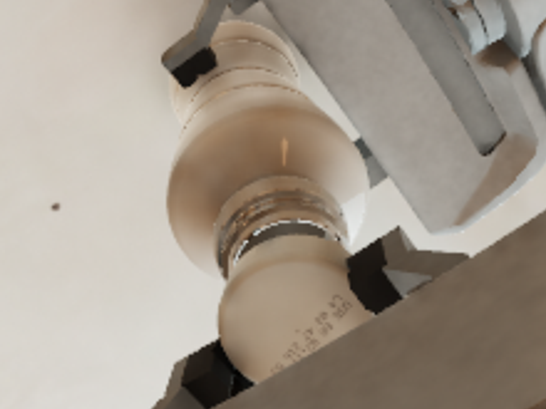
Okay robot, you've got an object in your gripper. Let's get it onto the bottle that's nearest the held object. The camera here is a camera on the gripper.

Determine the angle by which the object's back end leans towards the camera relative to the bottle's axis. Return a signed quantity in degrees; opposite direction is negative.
14

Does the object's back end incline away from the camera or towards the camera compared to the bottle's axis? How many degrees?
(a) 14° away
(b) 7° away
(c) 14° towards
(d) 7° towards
c

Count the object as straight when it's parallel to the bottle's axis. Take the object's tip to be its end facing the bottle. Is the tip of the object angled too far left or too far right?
Too far right

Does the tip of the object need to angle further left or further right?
Further left

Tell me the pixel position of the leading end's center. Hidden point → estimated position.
(299, 306)

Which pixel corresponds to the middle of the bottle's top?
(289, 270)

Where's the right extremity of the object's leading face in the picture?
(374, 289)

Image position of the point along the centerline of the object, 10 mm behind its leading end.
(297, 324)

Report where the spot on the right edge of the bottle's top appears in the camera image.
(348, 252)

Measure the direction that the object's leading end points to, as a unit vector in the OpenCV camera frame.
[0.07, -0.29, 0.95]

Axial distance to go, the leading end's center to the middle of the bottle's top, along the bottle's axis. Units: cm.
1.7 cm

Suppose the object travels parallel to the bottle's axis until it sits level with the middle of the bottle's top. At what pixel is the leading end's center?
(288, 269)
